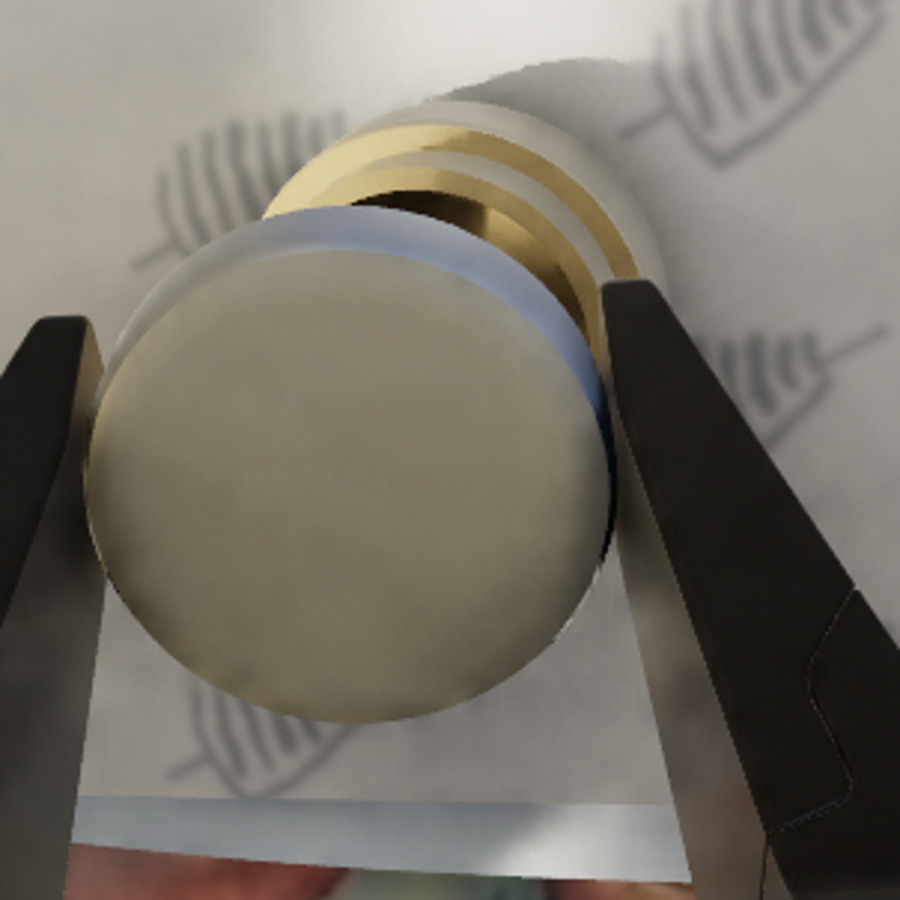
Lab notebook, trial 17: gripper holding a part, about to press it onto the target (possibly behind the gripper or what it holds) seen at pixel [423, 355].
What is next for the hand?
Swing the part's tail end 12° to the left and 6° toward the top of the picture, pivoting on its leading end. Then push it straight on.
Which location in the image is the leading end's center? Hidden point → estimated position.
[353, 445]
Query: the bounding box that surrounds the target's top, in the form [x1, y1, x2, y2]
[239, 166, 614, 538]
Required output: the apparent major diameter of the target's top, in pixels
389
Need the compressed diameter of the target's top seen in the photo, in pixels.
358
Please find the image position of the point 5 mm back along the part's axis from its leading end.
[349, 475]
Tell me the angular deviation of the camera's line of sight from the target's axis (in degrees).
22
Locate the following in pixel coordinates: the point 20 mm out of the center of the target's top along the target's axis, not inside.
[365, 431]
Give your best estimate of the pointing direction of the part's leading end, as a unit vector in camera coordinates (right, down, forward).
[0.05, -0.29, 0.96]
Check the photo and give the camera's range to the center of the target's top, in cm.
18.7 cm
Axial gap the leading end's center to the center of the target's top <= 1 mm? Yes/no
no
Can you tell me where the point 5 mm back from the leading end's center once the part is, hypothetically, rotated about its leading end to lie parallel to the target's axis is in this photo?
[336, 468]
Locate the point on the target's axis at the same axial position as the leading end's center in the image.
[350, 450]
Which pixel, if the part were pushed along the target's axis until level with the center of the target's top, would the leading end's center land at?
[427, 351]
